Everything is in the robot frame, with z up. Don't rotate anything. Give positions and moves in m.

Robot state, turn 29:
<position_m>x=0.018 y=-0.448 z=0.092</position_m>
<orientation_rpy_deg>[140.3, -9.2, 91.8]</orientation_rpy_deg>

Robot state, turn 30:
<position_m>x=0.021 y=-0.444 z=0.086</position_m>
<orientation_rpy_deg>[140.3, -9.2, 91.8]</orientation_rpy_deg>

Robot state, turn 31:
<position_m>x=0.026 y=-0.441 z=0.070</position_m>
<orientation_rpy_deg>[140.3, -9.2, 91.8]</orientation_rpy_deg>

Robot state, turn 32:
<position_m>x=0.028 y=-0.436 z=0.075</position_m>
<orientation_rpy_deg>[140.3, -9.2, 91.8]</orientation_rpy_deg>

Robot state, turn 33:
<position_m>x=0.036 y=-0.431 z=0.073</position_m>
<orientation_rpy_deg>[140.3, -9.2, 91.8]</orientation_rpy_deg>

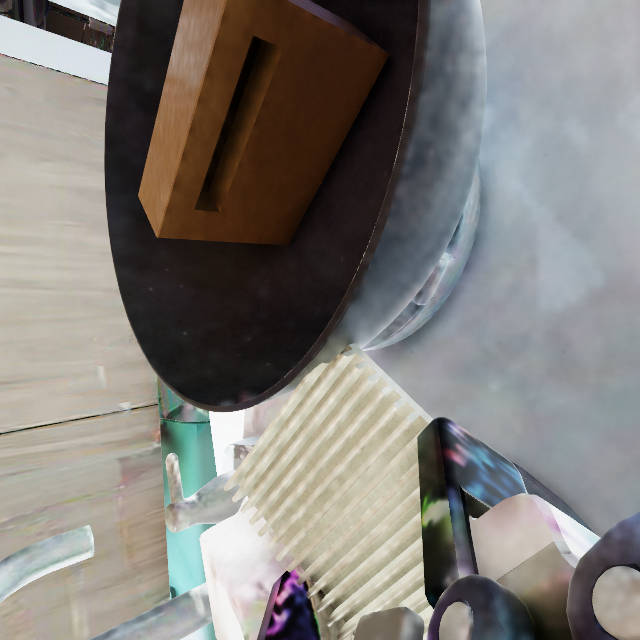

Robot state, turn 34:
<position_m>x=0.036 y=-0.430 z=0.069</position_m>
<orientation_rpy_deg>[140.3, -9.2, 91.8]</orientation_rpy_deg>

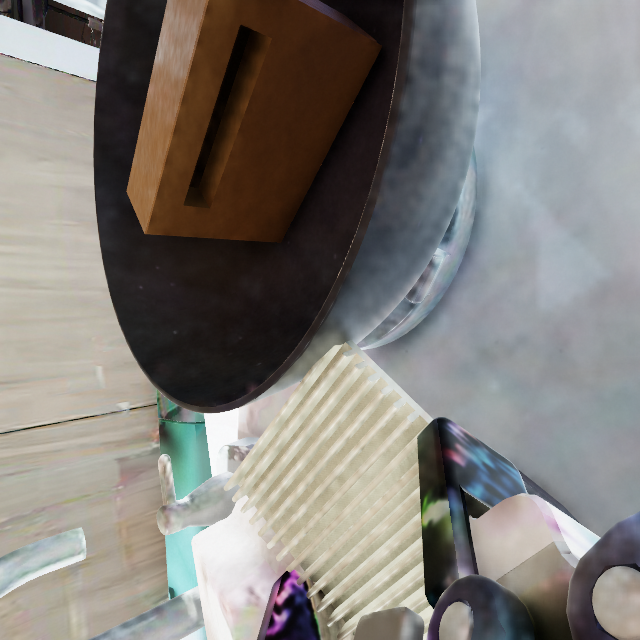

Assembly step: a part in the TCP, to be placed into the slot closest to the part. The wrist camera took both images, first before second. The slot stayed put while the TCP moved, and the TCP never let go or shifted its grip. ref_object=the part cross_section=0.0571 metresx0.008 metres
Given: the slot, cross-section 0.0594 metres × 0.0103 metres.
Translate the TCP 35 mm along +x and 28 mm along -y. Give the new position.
x=0.071 y=-0.458 z=0.069
